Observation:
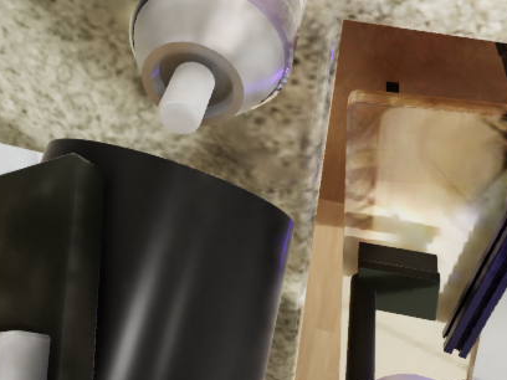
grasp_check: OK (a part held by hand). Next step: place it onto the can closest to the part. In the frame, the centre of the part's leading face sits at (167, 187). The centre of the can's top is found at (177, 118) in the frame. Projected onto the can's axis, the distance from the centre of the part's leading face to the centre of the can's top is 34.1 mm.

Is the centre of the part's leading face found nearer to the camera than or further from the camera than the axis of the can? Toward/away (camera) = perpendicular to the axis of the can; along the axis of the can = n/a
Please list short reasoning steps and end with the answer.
Leading end at (167, 187), can at (177, 118)
Gap along the axis ≈ 34.1 mm
Pushed straight on, it lands at (209, 82)
Its miss has a component of 46.0 px nearer to the camera
Scale that way ≈ 2.86 px/mm
Offset = 46.0 / 2.86 = 16.1 mm
Final answer: nearer
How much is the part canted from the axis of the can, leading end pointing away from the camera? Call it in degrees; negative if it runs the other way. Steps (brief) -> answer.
If it were straight, the part would be seen about 52° from end-on
It's seen about 80° from end-on
Its tail end leans 80 - 52 = 28° further from the camera, so its leading end points nearer to the camera
Final answer: -28
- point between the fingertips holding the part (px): (135, 206)
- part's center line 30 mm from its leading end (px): (117, 353)
